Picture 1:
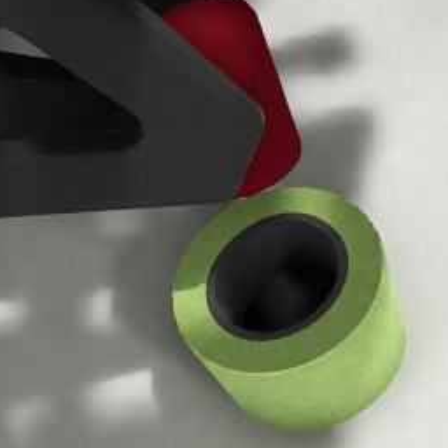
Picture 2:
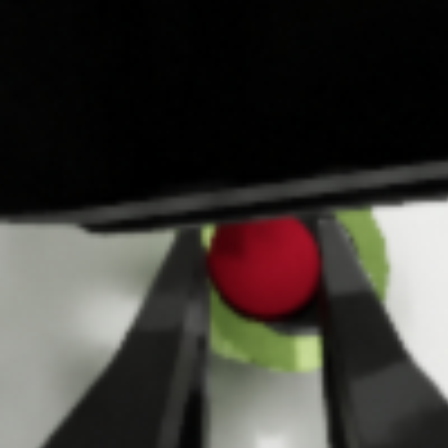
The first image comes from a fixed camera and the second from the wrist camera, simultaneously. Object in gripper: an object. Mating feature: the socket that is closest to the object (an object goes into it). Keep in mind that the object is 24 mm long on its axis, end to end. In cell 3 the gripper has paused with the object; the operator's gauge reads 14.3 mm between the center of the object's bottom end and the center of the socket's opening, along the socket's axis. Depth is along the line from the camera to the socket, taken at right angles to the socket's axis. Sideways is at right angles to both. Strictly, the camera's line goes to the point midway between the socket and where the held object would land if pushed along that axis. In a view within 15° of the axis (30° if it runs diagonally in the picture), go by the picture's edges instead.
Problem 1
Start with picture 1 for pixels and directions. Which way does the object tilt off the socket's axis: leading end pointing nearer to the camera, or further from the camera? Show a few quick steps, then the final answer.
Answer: If it were straight, the object would be seen about 46° from end-on
It's seen about 59° from end-on
Its rear end leans 59 - 46 = 13° further from the camera, so its leading end points nearer to the camera
So: Nearer
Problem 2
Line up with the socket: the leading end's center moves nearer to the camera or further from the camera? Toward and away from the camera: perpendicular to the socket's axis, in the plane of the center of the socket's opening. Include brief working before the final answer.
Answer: Picture 1: leading end at (247, 164), socket at (274, 273)
Picture 2: leading end at (263, 267), socket at (297, 270)
Let g be the gap along the axis, d the offset away from picture 1's camera, and s the offset to the right in picture 1
s ≈ 4.0 mm
In picture 1 it looks 16.8 mm out along the axis: 0.6 g + 0.8 d - 0.02 s = 16.8
In picture 2 it looks -5.4 mm out along the axis: 0.35 g - 0.89 d - 0.28 s = -5.4
Solving: g = 14.2 mm, d = 10.4 mm
So: Nearer
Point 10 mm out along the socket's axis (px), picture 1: (255, 238)
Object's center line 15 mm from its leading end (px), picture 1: (214, 77)
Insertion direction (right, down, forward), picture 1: [0.25, 0.50, 0.83]
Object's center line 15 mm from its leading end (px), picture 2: (270, 266)
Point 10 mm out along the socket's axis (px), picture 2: (318, 269)
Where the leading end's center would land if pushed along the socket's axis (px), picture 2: (237, 269)
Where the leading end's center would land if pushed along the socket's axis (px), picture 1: (274, 219)
